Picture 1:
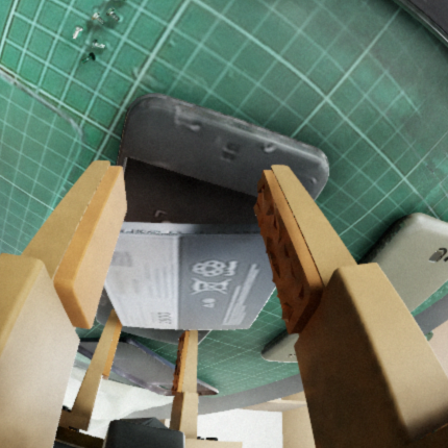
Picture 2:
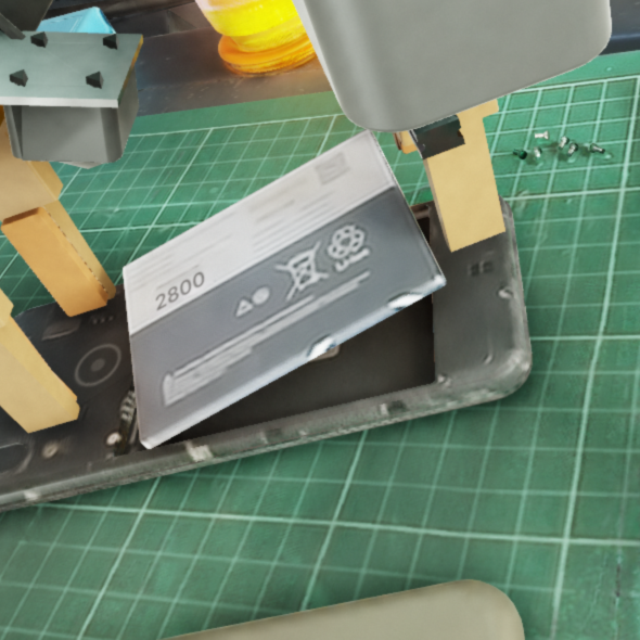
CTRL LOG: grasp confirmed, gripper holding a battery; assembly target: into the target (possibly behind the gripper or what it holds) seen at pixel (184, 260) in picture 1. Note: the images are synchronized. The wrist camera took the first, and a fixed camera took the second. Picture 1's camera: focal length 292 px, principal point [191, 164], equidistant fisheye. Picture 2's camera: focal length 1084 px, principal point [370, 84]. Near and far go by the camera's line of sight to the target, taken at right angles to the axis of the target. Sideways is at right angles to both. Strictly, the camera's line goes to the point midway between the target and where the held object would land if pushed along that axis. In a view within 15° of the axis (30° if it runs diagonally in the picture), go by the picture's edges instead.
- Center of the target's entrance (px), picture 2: [280, 322]

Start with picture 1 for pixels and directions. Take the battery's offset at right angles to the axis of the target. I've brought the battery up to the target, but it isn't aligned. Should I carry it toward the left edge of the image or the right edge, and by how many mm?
The left edge, 3.3 mm

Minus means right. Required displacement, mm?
3.3 mm

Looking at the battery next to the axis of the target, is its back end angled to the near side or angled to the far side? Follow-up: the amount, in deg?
Far side, 7.0°

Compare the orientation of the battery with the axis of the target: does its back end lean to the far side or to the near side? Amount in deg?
Far side, 7.0°
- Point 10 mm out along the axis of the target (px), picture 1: [181, 280]
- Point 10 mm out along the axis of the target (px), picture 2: [264, 295]
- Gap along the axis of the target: 16.0 mm

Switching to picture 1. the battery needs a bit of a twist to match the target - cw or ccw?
cw
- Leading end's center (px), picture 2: [272, 279]
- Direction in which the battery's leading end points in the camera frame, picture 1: [0.01, -0.64, 0.77]

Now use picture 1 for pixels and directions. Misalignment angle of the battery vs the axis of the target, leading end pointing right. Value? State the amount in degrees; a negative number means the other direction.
-5.6
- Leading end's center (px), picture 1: [189, 288]

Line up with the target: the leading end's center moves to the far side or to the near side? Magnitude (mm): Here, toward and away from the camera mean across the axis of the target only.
Far side, 4.4 mm
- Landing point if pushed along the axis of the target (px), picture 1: [193, 254]
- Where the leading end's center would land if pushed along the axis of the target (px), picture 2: [297, 324]
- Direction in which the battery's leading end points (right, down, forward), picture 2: [0.43, 0.69, 0.58]
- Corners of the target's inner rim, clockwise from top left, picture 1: [124, 155], [304, 210], [220, 317], [102, 287]
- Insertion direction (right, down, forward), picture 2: [0.34, 0.79, 0.50]

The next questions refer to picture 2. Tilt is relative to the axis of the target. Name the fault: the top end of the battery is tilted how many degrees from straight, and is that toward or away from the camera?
3.9 degrees toward the camera

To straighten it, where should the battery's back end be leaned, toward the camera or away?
It should be leaned away from the camera.
